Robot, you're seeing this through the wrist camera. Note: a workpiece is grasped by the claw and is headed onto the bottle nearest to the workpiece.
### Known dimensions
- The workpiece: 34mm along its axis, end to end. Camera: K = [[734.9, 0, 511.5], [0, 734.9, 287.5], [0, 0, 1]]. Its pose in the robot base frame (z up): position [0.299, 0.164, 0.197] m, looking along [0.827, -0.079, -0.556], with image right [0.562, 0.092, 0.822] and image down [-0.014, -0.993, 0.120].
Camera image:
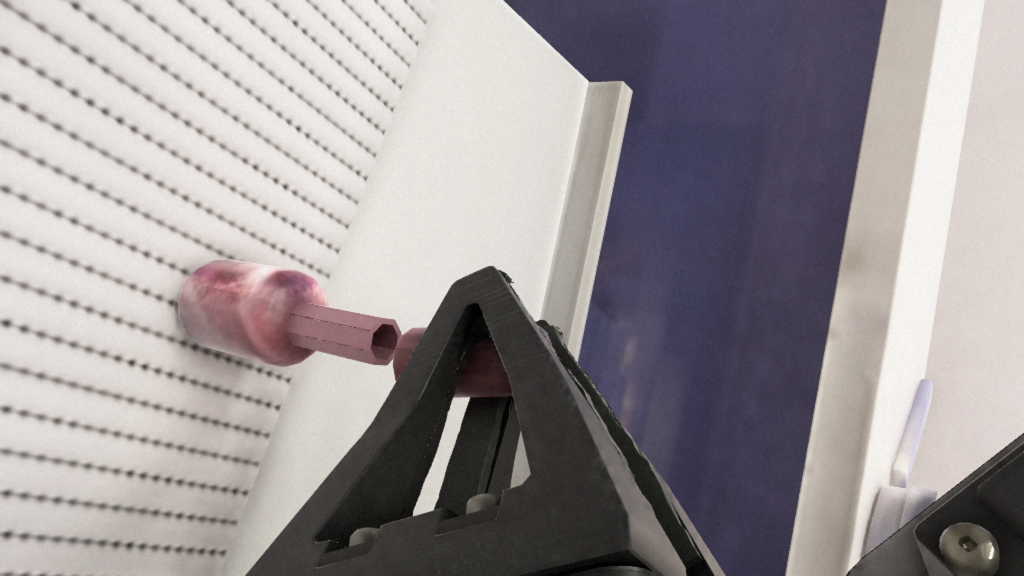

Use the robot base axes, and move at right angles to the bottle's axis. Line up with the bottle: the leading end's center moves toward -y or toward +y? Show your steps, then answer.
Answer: Move toward the bottom of the picture ≈ -3.3 mm, along [-0.24, -0.97, 0.00]
Move further from the camera ≈ 3.2 mm, along [0.97, -0.24, 0.00]
y: -3.3 × -0.97 + 3.2 × -0.24 = 2.4 mm
Answer: +y
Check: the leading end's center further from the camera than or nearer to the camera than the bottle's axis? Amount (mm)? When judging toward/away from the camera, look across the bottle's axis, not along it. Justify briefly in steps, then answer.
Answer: Leading end at [414, 362], bottle at [384, 341]
Gap along the axis ≈ 13.5 mm
Pushed straight on, it lands at [372, 352]
Its miss has a component of 9.0 px nearer to the camera
Scale that way ≈ 2.84 px/mm
Offset = 9.0 / 2.84 = 3.2 mm
Answer: nearer, 3.2 mm
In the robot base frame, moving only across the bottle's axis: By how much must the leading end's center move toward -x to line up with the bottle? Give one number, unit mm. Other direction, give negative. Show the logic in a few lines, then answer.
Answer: Move toward the bottom of the picture ≈ -3.3 mm, along [-0.24, -0.97, 0.00]
Move further from the camera ≈ 3.2 mm, along [0.97, -0.24, 0.00]
x: -3.3 × -0.24 + 3.2 × 0.97 = 3.9 mm
Answer: -3.9
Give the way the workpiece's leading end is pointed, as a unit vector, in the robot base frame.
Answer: [-0.02, -0.19, -0.98]
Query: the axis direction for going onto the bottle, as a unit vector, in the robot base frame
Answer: [0.00, 0.00, -1.00]
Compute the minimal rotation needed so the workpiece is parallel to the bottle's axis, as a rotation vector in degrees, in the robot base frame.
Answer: [11, -1, 0]
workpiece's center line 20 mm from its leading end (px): [484, 361]
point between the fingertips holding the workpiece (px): [502, 310]
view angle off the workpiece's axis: 49°
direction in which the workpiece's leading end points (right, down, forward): [-0.84, 0.07, 0.54]
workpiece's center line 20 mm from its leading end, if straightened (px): [483, 379]
